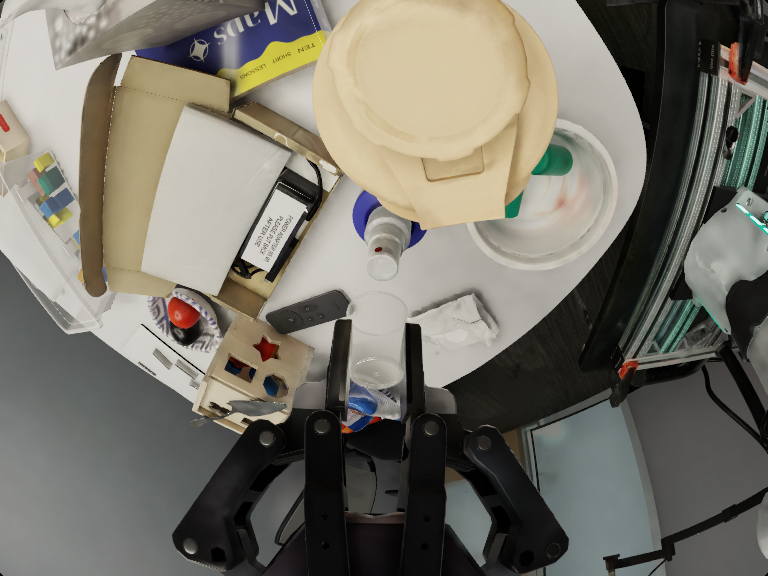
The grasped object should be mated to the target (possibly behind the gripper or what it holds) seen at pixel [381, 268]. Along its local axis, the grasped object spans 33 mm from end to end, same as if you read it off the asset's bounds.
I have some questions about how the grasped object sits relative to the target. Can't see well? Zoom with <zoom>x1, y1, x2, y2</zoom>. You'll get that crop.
<zoom>240, 200, 460, 420</zoom>
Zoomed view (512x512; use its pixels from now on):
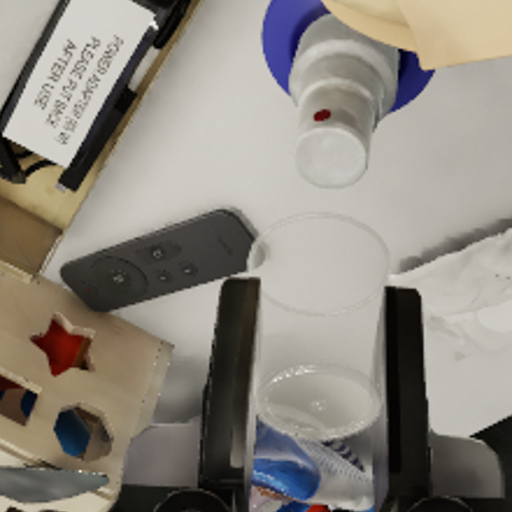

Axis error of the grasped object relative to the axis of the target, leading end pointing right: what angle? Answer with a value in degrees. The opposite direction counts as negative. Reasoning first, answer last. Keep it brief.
Leading end at [319, 265]
30 mm back along its center line: [318, 392]
If it were straight, that would be at [298, 392]
The difference has a component of 19.7 px right
At about 6.06 px/mm, that's 19.7 / 6.06 = 3.3 mm
Its tail end leans asin(3.3 / 30) = 6° that way, so its leading end points left
So: -6

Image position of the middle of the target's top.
[329, 160]

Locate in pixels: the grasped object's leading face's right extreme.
[390, 272]

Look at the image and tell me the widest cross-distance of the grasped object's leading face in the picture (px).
143

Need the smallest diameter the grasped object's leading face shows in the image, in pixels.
102

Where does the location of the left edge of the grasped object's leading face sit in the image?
[248, 258]

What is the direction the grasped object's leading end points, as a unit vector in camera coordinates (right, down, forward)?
[-0.01, -0.64, 0.77]

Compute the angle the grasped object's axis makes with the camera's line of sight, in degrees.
44

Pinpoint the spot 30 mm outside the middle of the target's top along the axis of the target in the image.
[313, 253]

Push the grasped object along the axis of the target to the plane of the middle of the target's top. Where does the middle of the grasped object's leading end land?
[336, 162]
